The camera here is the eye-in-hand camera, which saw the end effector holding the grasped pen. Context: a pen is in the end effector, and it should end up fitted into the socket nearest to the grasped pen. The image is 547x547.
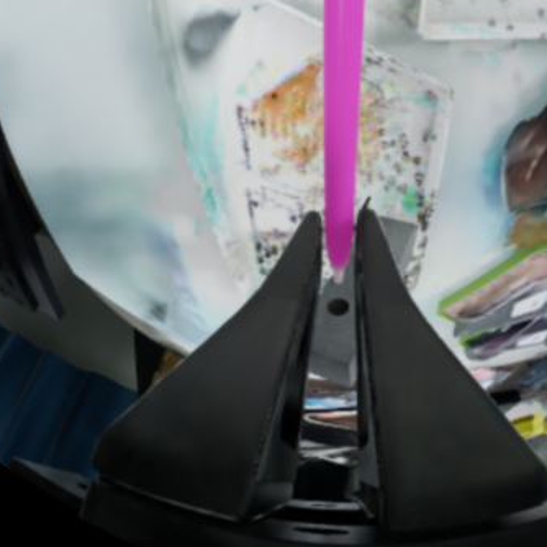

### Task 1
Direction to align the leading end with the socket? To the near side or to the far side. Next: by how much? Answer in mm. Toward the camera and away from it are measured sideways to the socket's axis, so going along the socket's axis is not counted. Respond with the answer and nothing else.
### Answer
Near side, 4 mm

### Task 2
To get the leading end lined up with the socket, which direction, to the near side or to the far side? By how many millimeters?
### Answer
Near side, 4 mm
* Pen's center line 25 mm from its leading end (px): (338, 232)
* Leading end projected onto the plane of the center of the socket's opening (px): (339, 296)

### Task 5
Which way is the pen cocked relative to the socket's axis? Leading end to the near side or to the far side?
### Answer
Far side

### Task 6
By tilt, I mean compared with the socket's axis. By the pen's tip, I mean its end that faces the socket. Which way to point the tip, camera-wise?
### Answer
Toward the camera.
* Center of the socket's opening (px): (338, 306)
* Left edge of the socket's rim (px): (327, 307)

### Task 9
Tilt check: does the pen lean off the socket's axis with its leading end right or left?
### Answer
Left

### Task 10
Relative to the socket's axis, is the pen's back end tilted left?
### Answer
No
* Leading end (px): (338, 279)
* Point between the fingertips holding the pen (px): (340, 223)
